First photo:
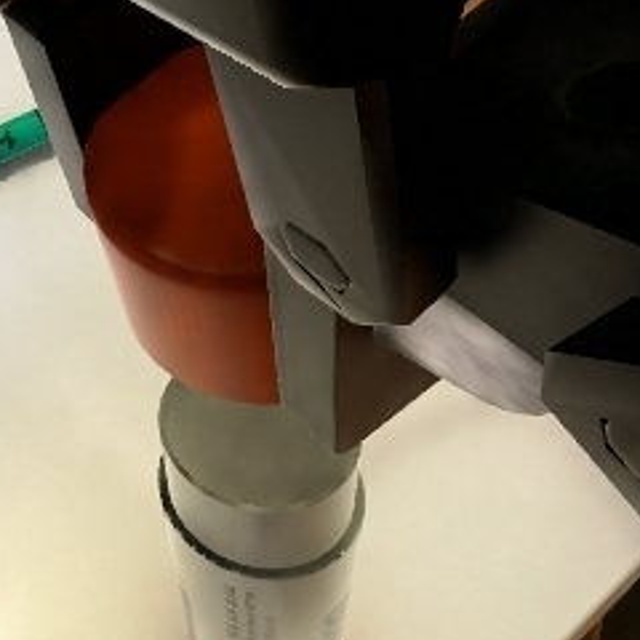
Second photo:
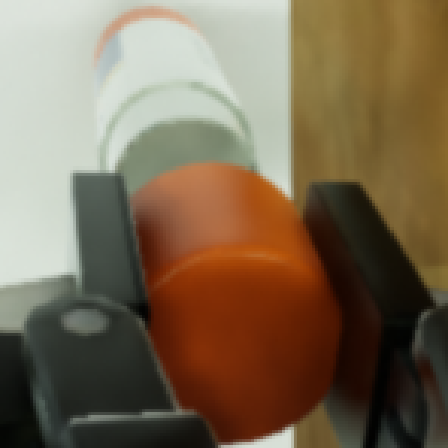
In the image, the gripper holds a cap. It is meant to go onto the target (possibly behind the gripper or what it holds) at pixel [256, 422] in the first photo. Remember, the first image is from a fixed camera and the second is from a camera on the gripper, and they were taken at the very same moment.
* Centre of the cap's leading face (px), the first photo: (255, 283)
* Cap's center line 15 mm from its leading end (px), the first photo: (245, 209)
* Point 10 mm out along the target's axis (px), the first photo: (255, 385)
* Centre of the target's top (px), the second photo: (186, 189)
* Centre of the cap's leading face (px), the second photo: (205, 256)
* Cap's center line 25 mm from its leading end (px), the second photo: (233, 351)
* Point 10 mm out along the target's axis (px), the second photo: (192, 209)
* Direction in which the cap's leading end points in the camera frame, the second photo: [-0.06, -0.40, 0.92]
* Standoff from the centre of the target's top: 32 mm
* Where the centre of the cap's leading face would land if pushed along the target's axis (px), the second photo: (185, 186)
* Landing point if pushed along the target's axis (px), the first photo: (258, 419)
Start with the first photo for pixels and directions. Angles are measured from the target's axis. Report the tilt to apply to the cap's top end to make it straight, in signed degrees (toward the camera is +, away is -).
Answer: -5.8°
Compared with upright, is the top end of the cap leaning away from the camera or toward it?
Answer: toward
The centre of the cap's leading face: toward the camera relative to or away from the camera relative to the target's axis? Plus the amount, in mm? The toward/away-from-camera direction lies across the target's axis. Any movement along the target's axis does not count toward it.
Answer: 0 mm
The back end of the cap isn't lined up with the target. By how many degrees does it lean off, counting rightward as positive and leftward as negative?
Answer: -2.8°
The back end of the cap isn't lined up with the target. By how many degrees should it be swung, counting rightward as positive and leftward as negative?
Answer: +2.8°
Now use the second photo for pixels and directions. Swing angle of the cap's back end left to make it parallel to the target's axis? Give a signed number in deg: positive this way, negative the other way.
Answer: 0.1
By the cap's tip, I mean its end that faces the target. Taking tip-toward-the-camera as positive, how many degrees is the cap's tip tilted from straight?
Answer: 6.4 degrees
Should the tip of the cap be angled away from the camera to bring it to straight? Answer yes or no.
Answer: yes
